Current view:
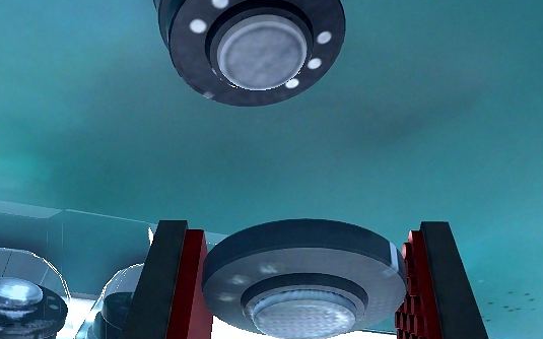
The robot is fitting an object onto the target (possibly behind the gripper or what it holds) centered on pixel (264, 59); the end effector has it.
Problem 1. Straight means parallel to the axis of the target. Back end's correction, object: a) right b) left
a
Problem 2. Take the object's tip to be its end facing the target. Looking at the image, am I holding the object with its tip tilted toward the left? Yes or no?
No
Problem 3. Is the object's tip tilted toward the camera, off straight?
No.
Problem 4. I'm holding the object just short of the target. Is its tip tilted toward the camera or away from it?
Away from the camera.
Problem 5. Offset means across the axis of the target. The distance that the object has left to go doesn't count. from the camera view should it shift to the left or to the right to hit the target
to the right
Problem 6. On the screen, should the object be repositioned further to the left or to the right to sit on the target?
It should be repositioned further to the right.
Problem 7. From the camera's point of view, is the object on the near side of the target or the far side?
The far side.
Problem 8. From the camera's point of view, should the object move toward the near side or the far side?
Toward the near side.
